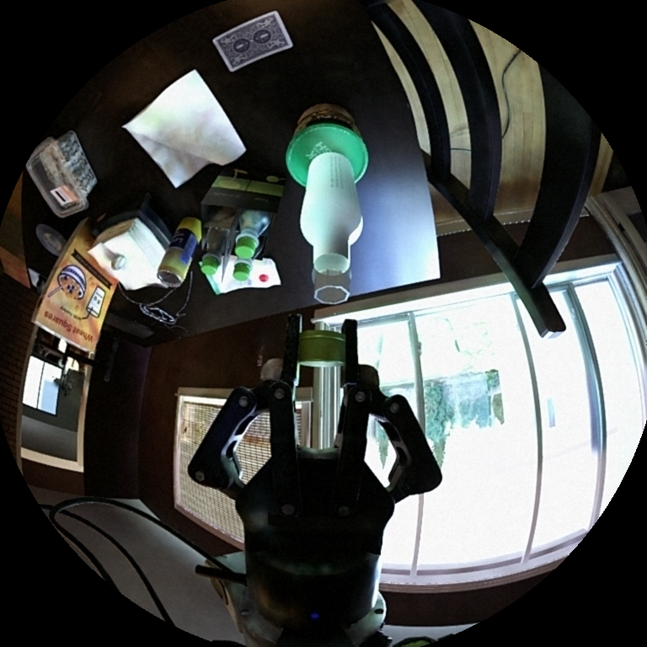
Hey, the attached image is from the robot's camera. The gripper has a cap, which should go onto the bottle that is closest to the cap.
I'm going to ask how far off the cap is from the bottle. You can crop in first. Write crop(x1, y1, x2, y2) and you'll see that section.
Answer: crop(260, 270, 370, 380)
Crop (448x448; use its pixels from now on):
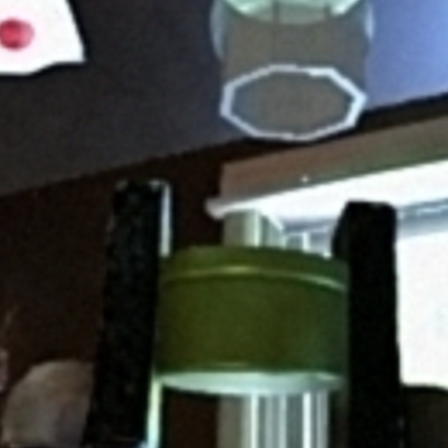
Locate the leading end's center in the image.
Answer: (252, 270)
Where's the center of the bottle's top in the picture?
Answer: (291, 105)
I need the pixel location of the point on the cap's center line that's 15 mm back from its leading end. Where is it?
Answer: (248, 377)
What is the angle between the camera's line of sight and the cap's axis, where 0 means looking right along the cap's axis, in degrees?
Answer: 76.6°
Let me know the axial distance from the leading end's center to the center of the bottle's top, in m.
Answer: 0.027 m
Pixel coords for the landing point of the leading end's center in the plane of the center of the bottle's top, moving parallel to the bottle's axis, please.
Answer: (256, 105)
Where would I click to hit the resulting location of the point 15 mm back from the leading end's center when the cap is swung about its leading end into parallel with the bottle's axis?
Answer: (250, 374)
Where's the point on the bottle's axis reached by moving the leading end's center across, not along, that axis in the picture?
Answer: (291, 270)
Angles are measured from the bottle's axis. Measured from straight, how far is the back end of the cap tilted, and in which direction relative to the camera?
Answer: 8.2°, away from the camera
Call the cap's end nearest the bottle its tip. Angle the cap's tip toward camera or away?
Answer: away
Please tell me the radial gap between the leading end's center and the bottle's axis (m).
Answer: 0.005 m
